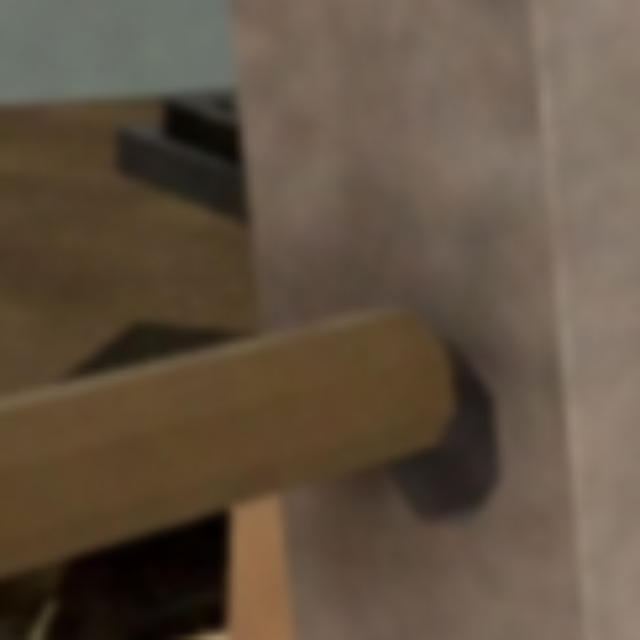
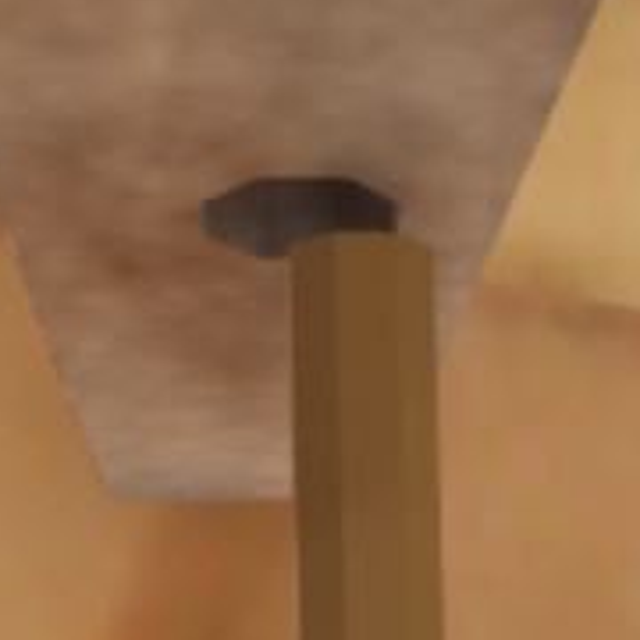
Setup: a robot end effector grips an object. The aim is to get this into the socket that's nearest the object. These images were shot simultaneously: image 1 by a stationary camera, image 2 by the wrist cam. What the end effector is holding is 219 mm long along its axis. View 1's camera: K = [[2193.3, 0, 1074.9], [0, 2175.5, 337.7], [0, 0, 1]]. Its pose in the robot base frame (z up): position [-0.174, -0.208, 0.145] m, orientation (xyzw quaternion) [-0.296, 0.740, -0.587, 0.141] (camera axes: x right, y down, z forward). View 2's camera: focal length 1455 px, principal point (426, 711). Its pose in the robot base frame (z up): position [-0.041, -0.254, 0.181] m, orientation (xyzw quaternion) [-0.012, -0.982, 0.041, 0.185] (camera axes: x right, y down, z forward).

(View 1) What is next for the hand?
Tilt the object's rear end 5° toward the top of the picture, pivoting on its leading end. Shift the object 3.7 mm toward the bottom of the picture and 3.8 mm to the far side. Then guide it straight in.

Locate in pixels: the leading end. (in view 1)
(407, 376)

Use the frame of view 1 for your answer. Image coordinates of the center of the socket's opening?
(435, 431)

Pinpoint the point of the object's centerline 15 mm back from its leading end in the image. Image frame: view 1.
(181, 437)

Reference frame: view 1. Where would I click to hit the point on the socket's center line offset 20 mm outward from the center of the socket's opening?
(139, 491)

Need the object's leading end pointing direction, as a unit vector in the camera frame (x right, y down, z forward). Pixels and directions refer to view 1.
[0.60, -0.21, 0.77]

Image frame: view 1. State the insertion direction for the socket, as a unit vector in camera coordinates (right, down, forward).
[0.60, -0.14, 0.79]

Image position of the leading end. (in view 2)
(358, 255)

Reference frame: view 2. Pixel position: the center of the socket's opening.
(301, 220)

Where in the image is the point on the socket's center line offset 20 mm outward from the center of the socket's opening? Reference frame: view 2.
(312, 536)

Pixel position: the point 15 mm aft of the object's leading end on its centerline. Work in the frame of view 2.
(365, 506)

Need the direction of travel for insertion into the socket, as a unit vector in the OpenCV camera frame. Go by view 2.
[-0.04, -1.00, 0.08]

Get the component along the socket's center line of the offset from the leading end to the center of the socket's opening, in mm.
3.9 mm

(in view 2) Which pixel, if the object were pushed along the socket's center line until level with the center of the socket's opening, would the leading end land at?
(356, 191)

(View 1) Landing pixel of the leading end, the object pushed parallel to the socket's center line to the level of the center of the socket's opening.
(460, 367)
